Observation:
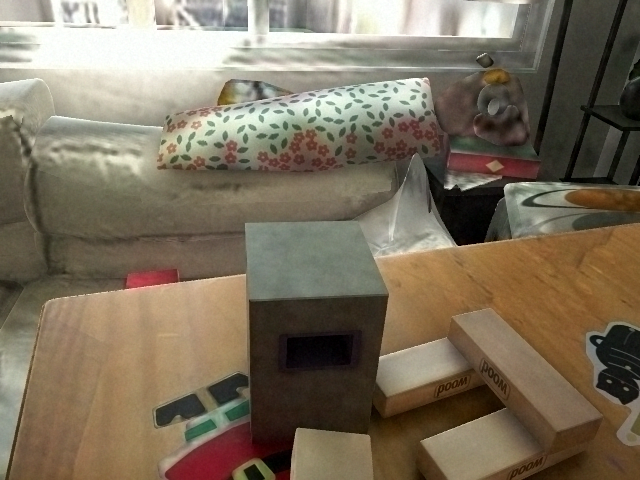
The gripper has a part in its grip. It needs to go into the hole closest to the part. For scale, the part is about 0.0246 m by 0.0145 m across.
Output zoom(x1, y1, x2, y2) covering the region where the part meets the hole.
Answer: zoom(190, 250, 420, 480)
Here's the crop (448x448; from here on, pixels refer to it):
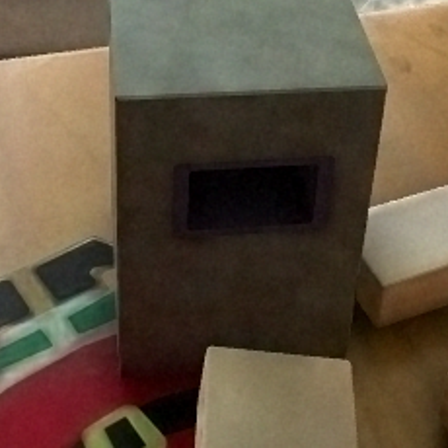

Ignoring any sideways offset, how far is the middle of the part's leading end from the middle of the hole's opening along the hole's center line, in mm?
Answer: 38.8 mm

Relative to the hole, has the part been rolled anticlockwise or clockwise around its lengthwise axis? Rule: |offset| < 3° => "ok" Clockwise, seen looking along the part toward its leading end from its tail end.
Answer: Clockwise

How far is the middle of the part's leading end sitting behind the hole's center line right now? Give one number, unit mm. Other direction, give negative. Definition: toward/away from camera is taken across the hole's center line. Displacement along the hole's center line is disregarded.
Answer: +5.1

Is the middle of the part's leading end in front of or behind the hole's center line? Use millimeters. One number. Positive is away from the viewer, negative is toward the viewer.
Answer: +5.1

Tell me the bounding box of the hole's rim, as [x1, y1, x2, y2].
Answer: [187, 164, 319, 231]

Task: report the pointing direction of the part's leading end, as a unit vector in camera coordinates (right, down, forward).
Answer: [0.01, -0.52, 0.85]

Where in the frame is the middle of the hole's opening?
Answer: (252, 197)

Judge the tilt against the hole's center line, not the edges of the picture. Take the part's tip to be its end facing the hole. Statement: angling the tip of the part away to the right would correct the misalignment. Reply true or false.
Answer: false

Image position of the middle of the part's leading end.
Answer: (273, 378)

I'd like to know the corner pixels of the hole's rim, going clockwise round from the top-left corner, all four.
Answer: (189, 171), (319, 164), (312, 223), (187, 231)

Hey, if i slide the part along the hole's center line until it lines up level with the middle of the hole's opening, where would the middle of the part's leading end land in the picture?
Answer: (242, 219)

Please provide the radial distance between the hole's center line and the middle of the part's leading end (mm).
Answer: 5.9
